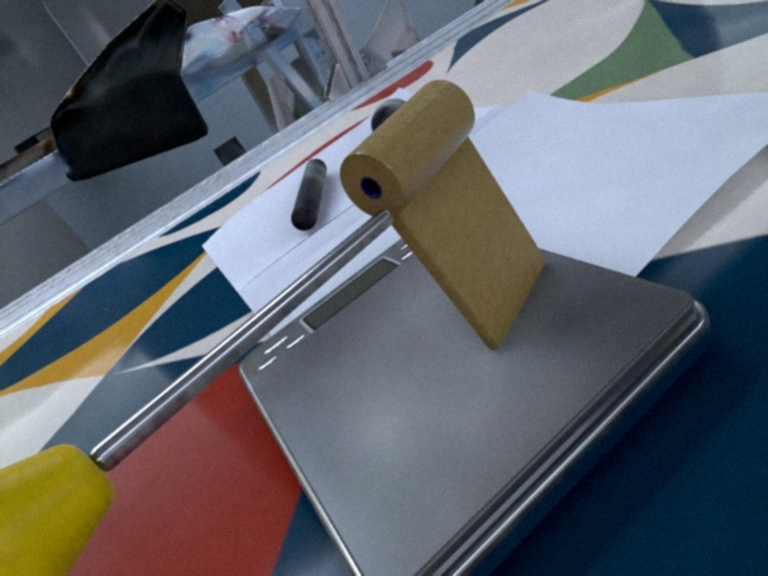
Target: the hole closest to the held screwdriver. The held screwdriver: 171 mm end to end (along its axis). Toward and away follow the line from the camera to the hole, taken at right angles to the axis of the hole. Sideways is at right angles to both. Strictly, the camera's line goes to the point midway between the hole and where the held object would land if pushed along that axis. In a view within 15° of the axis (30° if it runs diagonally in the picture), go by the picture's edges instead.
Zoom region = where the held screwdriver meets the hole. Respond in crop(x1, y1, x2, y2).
crop(310, 160, 460, 310)
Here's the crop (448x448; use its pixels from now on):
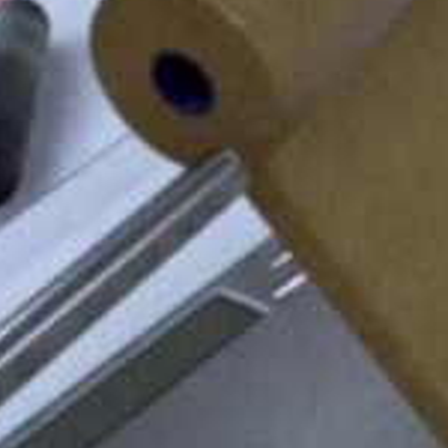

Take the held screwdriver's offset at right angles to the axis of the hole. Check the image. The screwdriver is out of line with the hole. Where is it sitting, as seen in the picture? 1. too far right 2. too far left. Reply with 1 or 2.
1

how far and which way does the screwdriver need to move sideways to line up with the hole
7.3 mm left

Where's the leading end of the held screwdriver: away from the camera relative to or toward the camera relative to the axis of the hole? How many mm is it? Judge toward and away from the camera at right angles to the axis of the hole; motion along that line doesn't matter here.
0.5 mm away

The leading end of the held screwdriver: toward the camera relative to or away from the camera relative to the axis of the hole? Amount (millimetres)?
0.5 mm away

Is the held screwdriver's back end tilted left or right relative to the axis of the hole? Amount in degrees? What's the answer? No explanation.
6.1° left

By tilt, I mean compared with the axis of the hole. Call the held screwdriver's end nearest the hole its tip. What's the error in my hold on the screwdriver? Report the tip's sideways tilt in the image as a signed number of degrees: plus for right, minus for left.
6.1°

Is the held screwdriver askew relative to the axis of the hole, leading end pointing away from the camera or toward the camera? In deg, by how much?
1.2° away

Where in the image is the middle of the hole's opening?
(182, 83)

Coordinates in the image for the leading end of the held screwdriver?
(232, 166)

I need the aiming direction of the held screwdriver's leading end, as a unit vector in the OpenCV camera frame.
[0.59, -0.58, 0.57]

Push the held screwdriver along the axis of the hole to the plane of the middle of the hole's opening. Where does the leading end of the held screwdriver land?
(246, 151)

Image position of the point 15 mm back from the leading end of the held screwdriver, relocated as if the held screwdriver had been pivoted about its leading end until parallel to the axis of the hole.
(126, 285)
